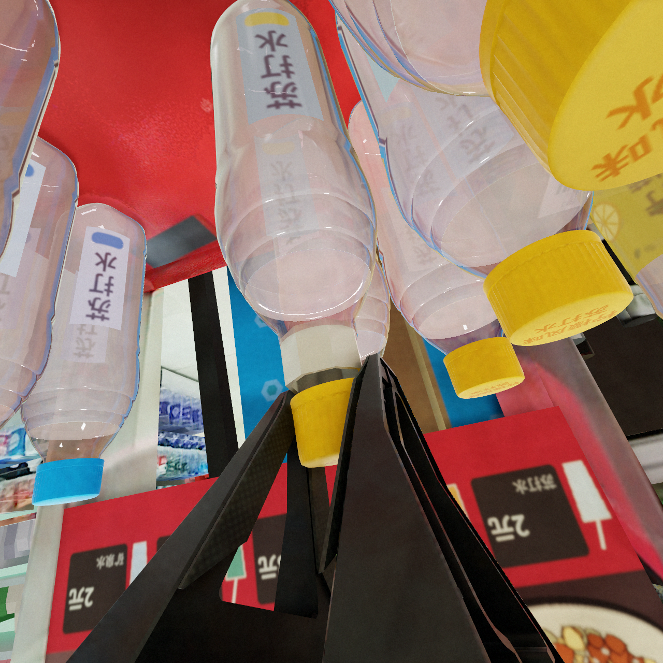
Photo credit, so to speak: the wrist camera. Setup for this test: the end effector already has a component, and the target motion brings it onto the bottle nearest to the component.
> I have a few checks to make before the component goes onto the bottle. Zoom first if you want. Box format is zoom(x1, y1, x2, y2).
zoom(280, 320, 460, 500)
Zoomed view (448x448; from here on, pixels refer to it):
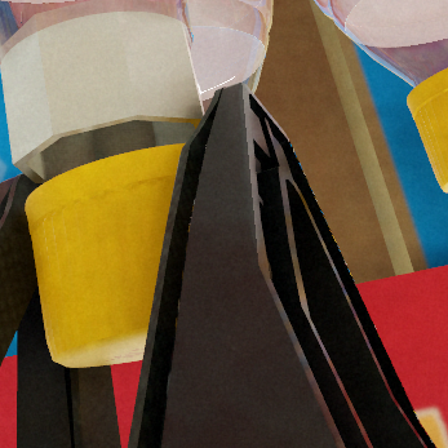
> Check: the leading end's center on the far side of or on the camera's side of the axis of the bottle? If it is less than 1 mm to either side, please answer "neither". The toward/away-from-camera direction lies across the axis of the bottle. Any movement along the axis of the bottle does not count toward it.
Far side
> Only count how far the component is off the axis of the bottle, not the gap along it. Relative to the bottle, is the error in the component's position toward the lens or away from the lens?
Away from the lens
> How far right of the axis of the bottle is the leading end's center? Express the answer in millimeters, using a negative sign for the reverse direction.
+3.2
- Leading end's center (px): (148, 186)
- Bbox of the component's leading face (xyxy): [25, 141, 268, 223]
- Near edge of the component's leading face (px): (142, 148)
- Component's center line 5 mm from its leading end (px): (155, 225)
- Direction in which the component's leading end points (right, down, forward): [-0.18, -0.88, 0.44]
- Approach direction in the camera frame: [-0.18, -0.89, 0.43]
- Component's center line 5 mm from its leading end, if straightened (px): (155, 225)
